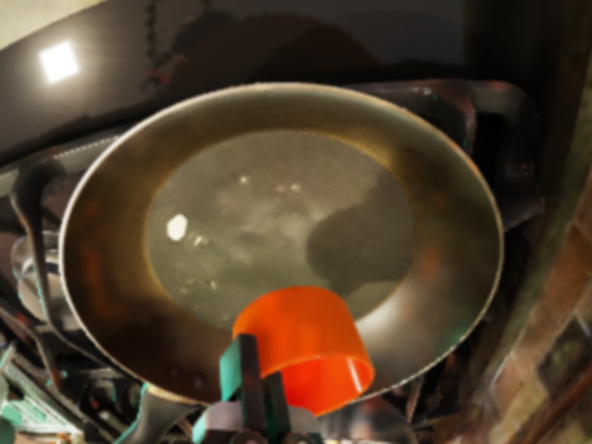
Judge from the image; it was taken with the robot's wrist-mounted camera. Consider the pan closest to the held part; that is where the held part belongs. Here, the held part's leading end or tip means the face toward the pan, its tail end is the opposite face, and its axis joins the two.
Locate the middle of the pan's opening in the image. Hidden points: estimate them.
(282, 314)

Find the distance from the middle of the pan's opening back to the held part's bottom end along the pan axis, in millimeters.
5

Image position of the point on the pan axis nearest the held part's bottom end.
(282, 322)

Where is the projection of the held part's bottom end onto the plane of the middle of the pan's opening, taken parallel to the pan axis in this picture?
(289, 313)

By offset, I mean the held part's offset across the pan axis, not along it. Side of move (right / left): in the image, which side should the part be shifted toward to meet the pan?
Left

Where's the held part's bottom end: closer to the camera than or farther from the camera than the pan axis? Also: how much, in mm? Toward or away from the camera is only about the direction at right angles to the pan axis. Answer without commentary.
0 mm

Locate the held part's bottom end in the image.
(290, 321)

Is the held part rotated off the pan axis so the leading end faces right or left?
left

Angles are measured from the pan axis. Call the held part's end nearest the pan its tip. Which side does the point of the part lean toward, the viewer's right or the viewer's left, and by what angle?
The viewer's left, 9°

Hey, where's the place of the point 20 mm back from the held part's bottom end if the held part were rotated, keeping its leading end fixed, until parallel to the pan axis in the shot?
(292, 360)

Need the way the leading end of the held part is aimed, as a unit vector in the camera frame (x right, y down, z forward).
[-0.24, -0.72, 0.65]

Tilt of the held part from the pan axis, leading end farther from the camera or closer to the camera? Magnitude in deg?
2° closer

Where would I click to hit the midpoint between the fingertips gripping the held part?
(247, 348)

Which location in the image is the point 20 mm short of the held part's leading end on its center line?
(300, 360)
